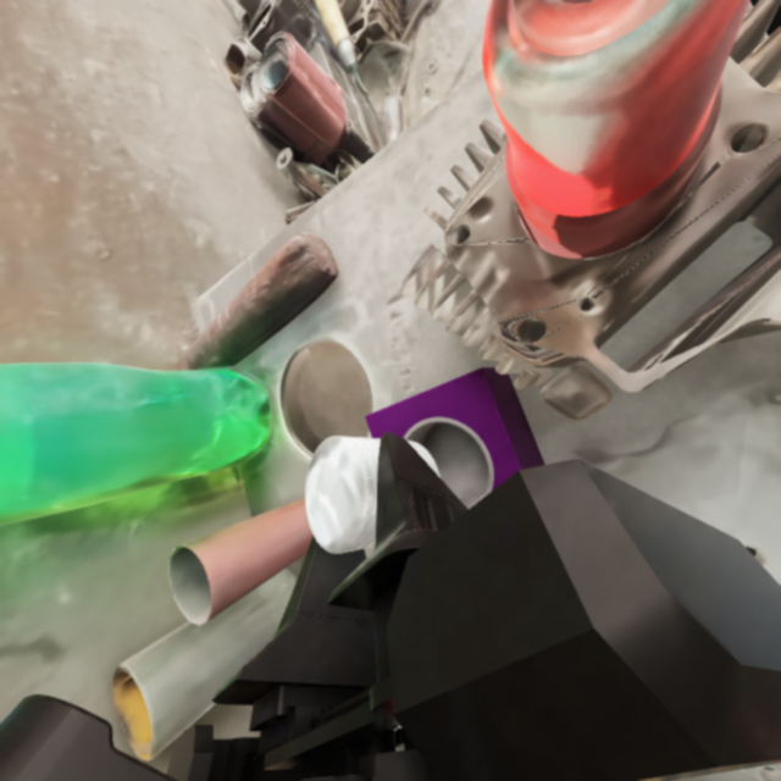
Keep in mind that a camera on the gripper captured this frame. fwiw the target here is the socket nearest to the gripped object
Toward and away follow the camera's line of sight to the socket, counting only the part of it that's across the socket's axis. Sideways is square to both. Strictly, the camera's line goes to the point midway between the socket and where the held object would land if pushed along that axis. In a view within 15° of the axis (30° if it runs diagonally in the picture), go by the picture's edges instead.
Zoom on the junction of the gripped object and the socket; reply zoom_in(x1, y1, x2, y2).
zoom_in(310, 360, 540, 590)
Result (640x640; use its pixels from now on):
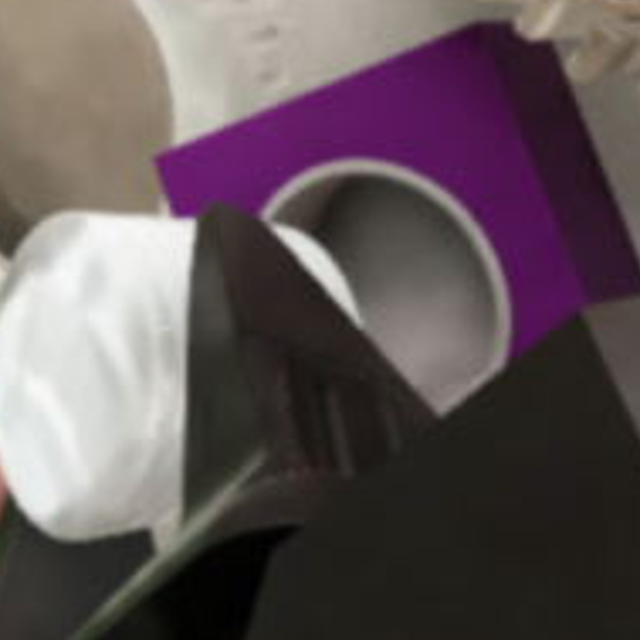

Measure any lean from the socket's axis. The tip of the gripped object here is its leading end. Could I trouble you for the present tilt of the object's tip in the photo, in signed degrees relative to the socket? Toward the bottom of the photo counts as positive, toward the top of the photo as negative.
+19°

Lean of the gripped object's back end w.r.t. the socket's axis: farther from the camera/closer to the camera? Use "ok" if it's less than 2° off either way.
farther

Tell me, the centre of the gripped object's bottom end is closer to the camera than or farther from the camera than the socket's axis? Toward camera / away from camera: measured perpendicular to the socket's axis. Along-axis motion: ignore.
farther

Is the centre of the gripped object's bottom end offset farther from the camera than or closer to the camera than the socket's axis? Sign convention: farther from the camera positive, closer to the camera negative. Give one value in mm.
14.4

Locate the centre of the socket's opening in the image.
(366, 302)

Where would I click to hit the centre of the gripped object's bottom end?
(268, 356)

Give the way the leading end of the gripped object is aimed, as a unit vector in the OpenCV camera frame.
[0.74, 0.14, 0.66]

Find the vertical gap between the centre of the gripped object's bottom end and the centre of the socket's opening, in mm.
13.6

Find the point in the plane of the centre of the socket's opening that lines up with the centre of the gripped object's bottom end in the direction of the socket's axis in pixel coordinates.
(303, 334)
